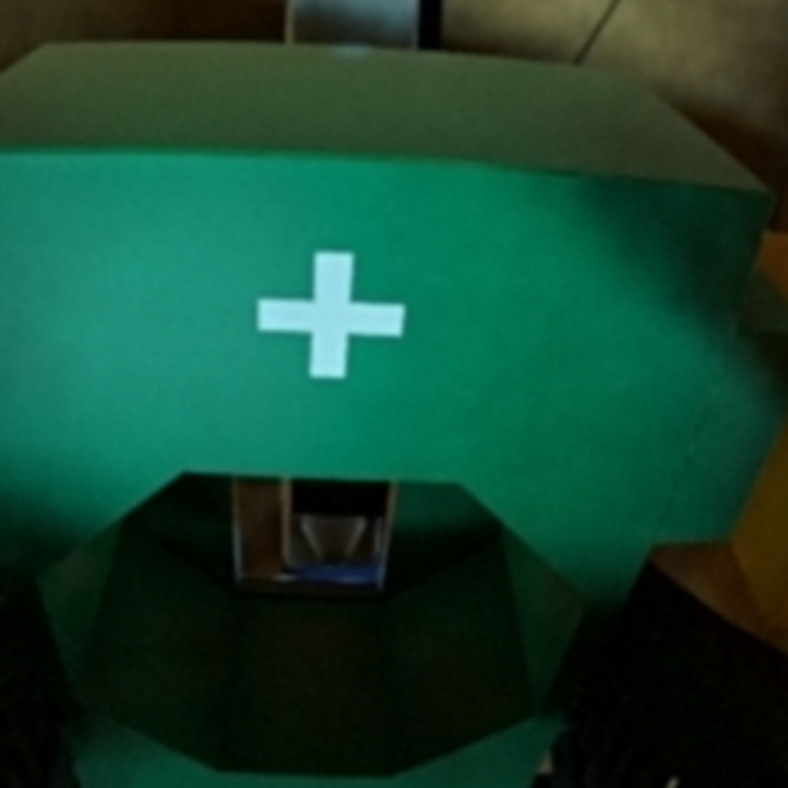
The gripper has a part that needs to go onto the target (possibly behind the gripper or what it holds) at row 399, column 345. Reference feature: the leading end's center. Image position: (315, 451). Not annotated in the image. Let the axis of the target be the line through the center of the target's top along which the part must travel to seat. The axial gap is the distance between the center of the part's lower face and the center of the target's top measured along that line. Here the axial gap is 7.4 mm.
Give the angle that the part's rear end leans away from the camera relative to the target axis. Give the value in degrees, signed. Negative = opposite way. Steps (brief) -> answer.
Leading end at (315, 451)
30 mm back along its center line: (310, 649)
If it were straight, that would be at (313, 634)
The difference has a component of 15.2 px away from the camera
At about 6.51 px/mm, that's 15.2 / 6.51 = 2.3 mm
Its rear end leans asin(2.3 / 30) = 4° that way, so its leading end points towards the camera
=> +4

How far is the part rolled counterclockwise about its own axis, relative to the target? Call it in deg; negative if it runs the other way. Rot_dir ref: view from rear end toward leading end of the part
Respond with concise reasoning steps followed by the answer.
Across its leading end, its midline runs from (89, 439) to (540, 457)
Matched to the target, that would run from (89, 441) to (541, 455)
So it's rolled about 1° clockwise
=> -1

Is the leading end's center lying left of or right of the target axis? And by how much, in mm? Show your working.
Leading end at (315, 451), target at (345, 399)
Gap along the axis ≈ 7.4 mm
Pushed straight on, it lands at (316, 419)
Its miss has a component of 29.3 px left
Scale that way ≈ 7.59 px/mm
Offset = 29.3 / 7.59 = 3.9 mm
=> 3.9 mm left

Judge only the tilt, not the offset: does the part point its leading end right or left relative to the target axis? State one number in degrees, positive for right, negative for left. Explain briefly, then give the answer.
Leading end at (315, 451)
30 mm back along its center line: (310, 649)
If it were straight, that would be at (313, 634)
The difference has a component of 3.5 px left
At about 10.35 px/mm, that's 3.5 / 10.35 = 0.3 mm
Its rear end leans asin(0.3 / 30) = 1° that way, so its leading end points right
=> +1

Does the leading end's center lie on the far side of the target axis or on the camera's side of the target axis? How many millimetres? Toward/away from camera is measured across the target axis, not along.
3.1 mm to the far side
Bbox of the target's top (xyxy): [285, 247, 416, 520]
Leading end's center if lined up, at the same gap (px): (346, 431)
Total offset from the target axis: 4.9 mm
